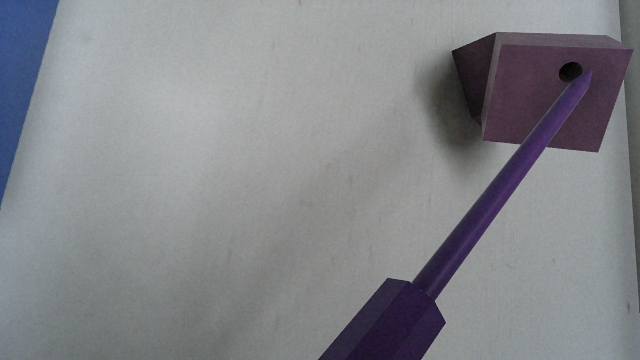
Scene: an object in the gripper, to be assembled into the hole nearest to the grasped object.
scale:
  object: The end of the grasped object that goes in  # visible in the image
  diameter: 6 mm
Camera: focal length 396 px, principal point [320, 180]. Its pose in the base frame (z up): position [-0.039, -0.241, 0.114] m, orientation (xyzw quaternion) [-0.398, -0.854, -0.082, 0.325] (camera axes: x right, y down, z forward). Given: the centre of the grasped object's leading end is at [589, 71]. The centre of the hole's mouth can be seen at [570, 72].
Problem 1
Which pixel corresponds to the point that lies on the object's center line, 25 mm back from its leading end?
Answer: [567, 101]

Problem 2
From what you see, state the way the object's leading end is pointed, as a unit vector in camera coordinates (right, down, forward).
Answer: [0.66, -0.54, 0.52]

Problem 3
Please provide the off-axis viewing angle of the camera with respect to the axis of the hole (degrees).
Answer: 17

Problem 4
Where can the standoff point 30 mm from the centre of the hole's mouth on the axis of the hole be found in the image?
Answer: [589, 91]

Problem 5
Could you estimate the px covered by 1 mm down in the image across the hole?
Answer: 2.6

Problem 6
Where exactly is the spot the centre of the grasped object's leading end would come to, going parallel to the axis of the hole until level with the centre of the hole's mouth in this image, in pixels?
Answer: [582, 64]

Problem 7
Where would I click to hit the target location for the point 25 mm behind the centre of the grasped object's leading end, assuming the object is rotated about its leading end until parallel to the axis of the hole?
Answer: [609, 89]

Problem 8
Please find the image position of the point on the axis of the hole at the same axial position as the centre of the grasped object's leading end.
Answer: [577, 79]

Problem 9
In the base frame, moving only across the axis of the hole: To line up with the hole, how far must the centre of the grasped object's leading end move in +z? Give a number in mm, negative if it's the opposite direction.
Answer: -4.0

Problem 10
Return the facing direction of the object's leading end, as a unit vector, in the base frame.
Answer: [-0.96, 0.26, 0.07]

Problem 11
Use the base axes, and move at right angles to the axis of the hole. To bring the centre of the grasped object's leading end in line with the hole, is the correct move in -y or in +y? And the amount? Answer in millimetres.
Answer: 0.6 mm +y

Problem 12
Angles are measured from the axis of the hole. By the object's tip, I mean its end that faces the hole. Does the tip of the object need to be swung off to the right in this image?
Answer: No.

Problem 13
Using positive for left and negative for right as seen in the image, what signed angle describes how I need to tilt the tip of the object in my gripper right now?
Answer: 23°

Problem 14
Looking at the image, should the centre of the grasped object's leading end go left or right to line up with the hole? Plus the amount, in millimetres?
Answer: 3.2 mm left

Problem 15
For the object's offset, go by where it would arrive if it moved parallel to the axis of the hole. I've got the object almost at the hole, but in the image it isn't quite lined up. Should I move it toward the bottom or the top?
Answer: bottom

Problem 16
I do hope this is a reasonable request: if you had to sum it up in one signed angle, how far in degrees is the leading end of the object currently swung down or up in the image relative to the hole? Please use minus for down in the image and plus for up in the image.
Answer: +13°

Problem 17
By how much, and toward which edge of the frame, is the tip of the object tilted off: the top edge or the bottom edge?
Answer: 13° toward the top edge

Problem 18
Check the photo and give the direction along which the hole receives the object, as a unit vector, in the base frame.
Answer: [-0.89, 0.23, -0.40]
